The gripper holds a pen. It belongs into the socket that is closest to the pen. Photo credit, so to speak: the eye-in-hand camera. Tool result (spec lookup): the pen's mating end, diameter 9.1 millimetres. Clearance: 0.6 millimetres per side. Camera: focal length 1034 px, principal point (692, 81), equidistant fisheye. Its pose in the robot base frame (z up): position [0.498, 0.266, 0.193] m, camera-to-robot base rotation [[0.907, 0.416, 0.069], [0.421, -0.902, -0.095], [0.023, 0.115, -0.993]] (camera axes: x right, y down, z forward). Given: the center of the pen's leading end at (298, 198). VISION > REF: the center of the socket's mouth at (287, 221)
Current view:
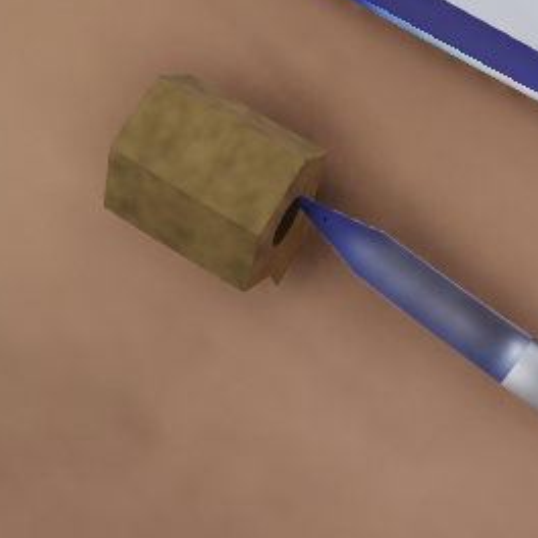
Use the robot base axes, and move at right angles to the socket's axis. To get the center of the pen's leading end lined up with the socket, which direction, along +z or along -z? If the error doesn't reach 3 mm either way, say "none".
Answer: none
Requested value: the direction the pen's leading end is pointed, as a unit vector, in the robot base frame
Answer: [-0.98, 0.19, -0.04]
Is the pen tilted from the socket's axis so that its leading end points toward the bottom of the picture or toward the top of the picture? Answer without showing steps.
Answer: Up
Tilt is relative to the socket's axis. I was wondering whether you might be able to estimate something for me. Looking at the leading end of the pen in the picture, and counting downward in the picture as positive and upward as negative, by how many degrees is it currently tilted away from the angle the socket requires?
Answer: -9°
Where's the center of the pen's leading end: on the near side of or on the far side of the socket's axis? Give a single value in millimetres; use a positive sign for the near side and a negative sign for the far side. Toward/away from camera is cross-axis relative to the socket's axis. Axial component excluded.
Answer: 3.1
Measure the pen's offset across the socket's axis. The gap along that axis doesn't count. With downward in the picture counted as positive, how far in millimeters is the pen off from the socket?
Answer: -4.6 mm
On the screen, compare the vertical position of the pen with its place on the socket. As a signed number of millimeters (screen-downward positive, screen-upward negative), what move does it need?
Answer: +4.6 mm
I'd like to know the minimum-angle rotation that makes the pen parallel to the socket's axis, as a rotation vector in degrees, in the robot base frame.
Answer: [0, 3, 8]
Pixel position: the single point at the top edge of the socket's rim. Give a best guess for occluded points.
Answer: (300, 195)
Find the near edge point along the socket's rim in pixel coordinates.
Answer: (281, 218)
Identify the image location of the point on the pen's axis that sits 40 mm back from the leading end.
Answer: (480, 335)
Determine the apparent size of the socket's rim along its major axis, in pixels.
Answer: 57 px
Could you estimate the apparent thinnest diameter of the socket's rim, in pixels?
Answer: 12 px
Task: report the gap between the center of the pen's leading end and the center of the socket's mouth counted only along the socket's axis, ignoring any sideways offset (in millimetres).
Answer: 0.4 mm
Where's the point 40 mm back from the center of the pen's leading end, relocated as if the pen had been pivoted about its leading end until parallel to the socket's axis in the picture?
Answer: (498, 306)
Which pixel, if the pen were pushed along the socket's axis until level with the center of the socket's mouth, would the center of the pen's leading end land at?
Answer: (295, 197)
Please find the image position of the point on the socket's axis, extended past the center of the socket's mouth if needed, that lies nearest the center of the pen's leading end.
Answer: (289, 222)
